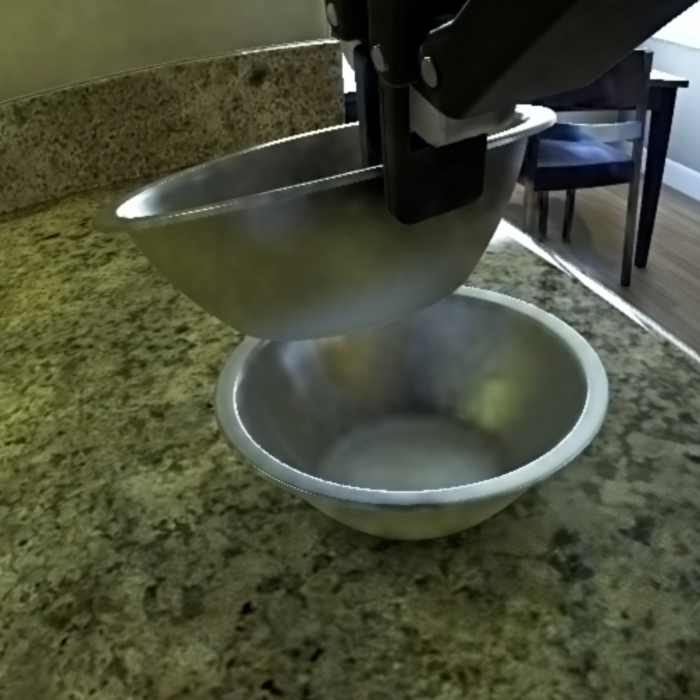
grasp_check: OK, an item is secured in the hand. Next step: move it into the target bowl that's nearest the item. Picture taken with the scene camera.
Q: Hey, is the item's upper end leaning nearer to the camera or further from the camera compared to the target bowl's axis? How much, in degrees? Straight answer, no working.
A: 8.5° further
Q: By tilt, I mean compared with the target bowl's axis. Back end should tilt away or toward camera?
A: toward
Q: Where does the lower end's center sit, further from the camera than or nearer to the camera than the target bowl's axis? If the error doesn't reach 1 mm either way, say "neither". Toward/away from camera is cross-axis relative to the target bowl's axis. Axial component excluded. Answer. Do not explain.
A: nearer
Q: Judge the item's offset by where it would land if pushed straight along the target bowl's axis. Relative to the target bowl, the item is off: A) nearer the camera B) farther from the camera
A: A
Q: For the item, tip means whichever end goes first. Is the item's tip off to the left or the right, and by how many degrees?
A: The right, 9.3°
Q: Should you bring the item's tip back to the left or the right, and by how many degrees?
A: The left, 9.3°
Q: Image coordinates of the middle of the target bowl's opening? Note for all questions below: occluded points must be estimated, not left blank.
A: [410, 369]
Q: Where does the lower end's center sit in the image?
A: [351, 295]
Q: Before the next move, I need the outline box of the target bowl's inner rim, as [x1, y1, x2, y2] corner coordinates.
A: [232, 290, 588, 489]
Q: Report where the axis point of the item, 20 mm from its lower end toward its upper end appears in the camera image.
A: [338, 236]
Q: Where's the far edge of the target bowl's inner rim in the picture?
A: [402, 289]
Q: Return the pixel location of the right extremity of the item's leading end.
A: [467, 272]
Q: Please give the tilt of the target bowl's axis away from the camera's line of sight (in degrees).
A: 57.1
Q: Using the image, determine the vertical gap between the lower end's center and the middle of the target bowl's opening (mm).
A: 34.3
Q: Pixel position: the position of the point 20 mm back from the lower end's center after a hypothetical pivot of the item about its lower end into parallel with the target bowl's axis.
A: [348, 237]
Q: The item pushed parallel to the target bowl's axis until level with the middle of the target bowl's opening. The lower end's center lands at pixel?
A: [358, 383]
